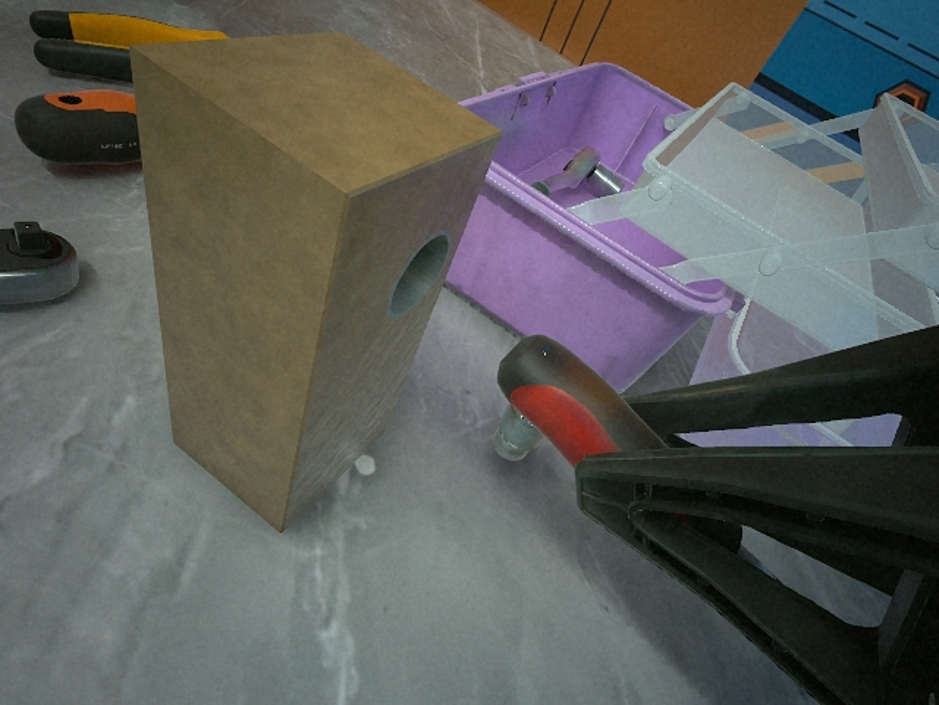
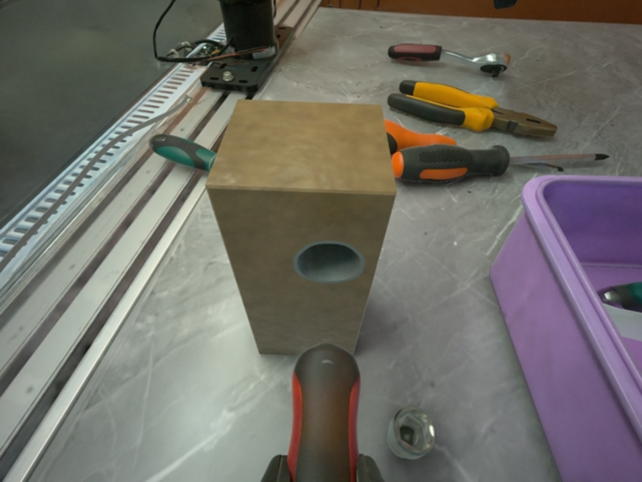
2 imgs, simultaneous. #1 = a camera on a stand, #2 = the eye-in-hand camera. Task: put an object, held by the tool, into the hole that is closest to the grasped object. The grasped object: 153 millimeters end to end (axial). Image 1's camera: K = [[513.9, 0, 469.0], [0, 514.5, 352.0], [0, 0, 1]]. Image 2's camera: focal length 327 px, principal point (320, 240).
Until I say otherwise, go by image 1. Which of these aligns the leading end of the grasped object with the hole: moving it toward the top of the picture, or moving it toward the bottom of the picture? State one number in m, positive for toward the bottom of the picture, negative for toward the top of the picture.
-0.002
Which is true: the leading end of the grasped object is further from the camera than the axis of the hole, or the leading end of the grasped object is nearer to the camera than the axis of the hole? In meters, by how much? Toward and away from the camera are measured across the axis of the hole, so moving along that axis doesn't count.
further, 0.002 m
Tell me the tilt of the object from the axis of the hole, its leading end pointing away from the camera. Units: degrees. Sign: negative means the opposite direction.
-7
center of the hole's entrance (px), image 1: (420, 275)
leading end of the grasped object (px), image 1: (511, 348)
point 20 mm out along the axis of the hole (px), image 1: (485, 321)
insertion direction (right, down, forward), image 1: [-0.80, -0.57, 0.16]
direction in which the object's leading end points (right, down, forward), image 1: [-0.71, -0.70, 0.04]
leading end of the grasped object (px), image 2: (327, 345)
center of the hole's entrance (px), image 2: (329, 264)
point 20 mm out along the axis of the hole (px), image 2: (328, 315)
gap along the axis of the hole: 0.029 m
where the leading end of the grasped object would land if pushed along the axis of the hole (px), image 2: (328, 268)
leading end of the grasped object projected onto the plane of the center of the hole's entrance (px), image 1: (418, 283)
